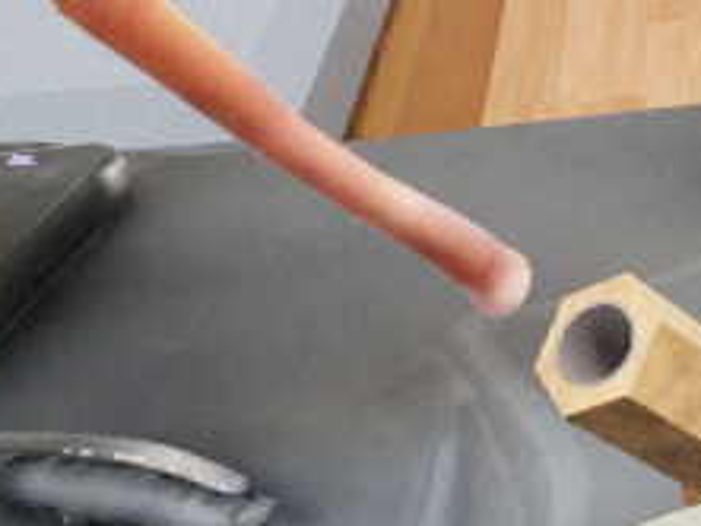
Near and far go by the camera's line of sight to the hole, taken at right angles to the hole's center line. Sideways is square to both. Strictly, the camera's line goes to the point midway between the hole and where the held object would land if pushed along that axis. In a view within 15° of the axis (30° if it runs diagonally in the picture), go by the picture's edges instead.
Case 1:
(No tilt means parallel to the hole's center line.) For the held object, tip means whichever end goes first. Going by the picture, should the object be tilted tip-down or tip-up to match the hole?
tip-up
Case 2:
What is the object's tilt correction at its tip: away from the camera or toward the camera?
The tip needs 7° away from the camera.
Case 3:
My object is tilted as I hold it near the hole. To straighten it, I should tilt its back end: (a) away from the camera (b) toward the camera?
b
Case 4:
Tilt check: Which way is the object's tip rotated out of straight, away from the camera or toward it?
The tip is rotated 7° toward the camera.
